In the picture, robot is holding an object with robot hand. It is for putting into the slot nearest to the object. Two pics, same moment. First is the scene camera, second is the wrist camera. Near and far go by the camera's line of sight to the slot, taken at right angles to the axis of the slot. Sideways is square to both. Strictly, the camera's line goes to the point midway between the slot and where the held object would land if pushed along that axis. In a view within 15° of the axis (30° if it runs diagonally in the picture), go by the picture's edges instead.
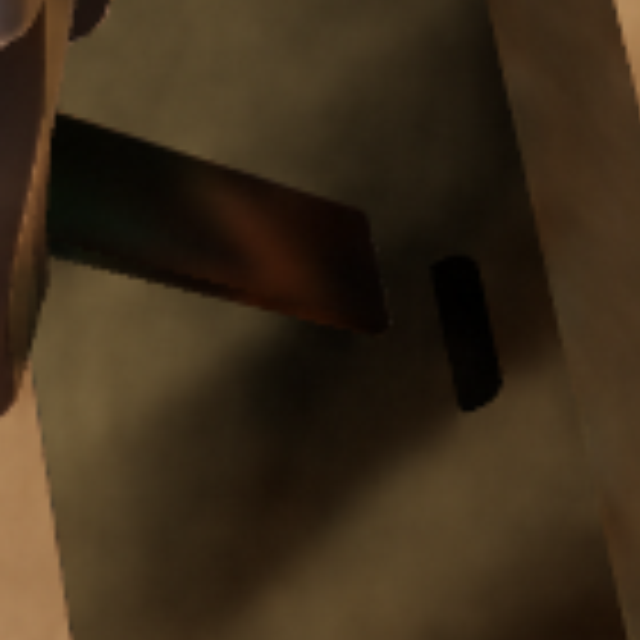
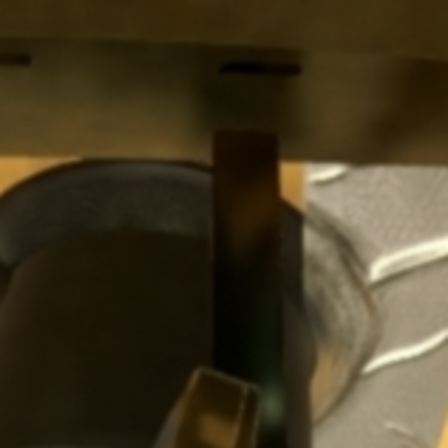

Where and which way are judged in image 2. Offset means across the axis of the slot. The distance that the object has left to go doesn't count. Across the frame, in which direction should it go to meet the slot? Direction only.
right
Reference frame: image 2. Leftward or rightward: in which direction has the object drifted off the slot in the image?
Leftward
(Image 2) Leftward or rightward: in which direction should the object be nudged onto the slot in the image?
Rightward
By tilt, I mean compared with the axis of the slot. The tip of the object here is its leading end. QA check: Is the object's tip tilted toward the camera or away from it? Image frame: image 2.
The tip is tilted 6° toward the camera.
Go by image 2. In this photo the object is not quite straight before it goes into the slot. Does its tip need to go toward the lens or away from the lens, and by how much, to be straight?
Away from the lens, 6°
